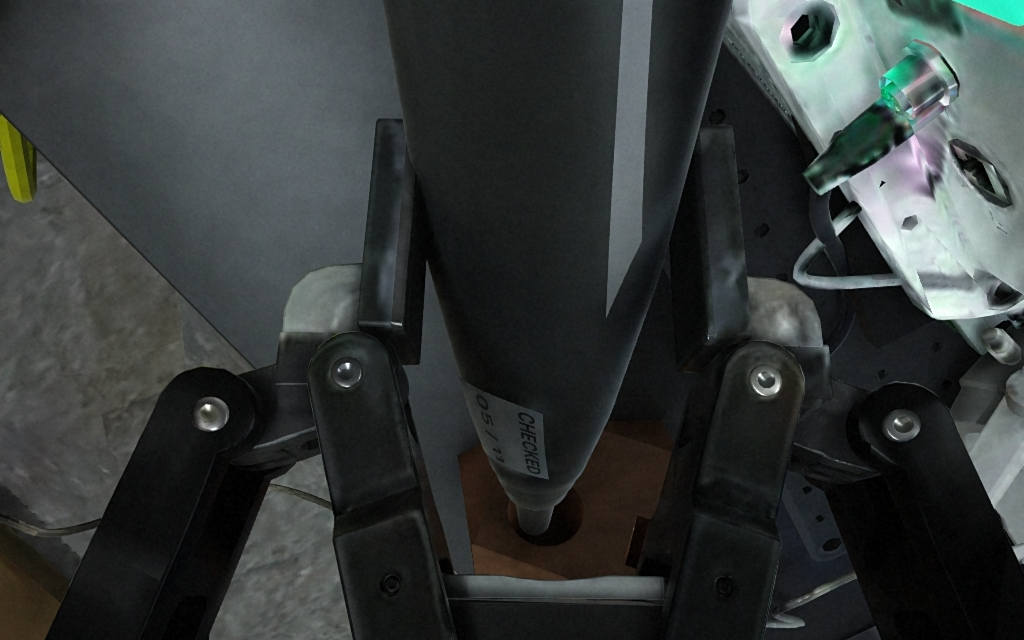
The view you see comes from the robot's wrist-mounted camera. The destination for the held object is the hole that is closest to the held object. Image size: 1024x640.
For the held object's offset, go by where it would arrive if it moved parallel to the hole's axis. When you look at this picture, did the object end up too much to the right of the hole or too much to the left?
left
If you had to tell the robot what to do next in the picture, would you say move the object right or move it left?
I'd say move it right.
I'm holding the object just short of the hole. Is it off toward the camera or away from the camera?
It's off toward the camera.
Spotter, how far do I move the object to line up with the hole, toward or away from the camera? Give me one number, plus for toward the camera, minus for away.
-5.3 mm
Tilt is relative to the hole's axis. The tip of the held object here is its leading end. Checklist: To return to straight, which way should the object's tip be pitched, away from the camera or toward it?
The tip should be pitched 3° toward the camera.
